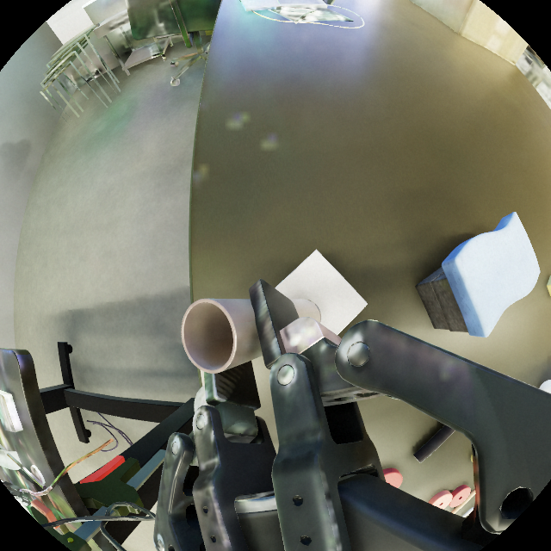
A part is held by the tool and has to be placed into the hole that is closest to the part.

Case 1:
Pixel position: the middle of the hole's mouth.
(302, 317)
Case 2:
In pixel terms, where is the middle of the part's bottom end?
(302, 318)
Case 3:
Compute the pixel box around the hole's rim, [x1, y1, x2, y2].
[282, 298, 321, 336]
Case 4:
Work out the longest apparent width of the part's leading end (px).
37
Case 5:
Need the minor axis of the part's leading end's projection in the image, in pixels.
35
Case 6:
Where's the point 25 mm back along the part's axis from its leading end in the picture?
(286, 321)
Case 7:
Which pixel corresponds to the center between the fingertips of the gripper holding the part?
(247, 314)
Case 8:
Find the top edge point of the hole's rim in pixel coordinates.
(301, 298)
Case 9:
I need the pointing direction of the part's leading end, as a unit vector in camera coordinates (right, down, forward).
[0.44, 0.09, 0.89]
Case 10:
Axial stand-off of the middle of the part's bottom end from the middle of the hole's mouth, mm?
Unclear from nearly end-on: about 0 to 14 mm. A look from the side would help.
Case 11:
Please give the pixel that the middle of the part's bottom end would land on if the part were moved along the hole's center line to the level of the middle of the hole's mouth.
(301, 317)
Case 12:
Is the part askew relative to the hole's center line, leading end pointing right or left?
Right
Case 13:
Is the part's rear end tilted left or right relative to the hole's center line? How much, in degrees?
24° left
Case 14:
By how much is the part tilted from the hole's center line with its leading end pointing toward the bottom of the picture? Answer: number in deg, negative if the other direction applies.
-3
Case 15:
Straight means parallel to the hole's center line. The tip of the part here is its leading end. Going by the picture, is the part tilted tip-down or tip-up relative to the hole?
tip-up
